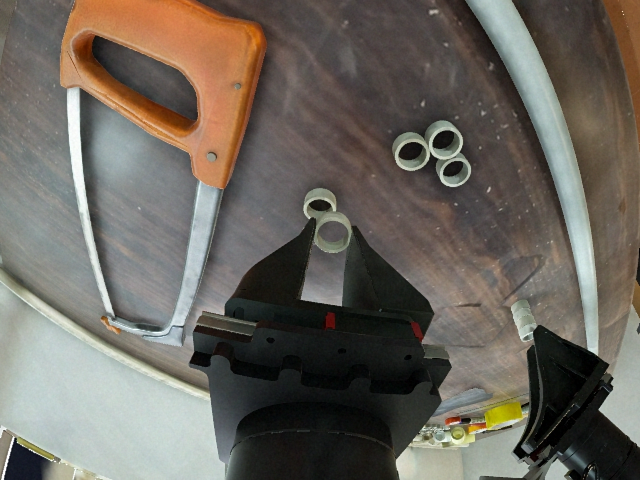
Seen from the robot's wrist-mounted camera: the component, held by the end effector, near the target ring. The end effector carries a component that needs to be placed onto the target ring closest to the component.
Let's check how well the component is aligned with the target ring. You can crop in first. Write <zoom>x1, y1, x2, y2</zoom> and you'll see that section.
<zoom>260, 150, 370, 260</zoom>
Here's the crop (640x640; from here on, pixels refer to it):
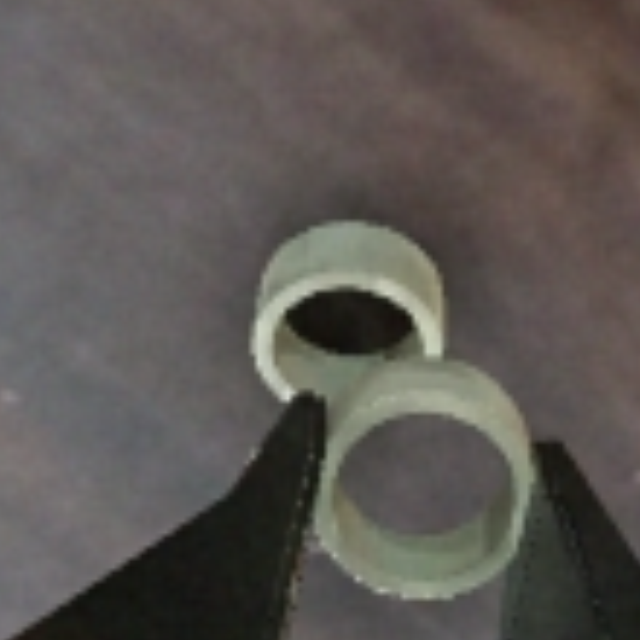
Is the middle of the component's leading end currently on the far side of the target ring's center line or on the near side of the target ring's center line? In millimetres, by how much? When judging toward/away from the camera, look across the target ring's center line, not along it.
6.4 mm to the near side
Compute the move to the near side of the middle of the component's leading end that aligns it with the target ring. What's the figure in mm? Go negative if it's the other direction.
-6.4
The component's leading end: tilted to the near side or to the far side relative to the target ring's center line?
far side
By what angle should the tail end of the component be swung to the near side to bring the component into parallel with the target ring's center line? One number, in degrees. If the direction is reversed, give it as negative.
-18
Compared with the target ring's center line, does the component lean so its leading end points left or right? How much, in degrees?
1 degree left
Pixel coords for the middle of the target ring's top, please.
(347, 349)
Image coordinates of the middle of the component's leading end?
(421, 456)
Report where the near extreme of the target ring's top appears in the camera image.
(350, 271)
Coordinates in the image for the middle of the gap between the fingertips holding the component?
(406, 546)
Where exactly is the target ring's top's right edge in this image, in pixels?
(443, 354)
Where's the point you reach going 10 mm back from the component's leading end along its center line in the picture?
(424, 497)
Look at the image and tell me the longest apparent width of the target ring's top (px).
190
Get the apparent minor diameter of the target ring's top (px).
150
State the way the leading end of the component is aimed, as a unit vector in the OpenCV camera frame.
[0.02, -0.41, 0.91]
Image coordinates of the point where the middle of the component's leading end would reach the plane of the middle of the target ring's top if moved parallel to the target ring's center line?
(424, 307)
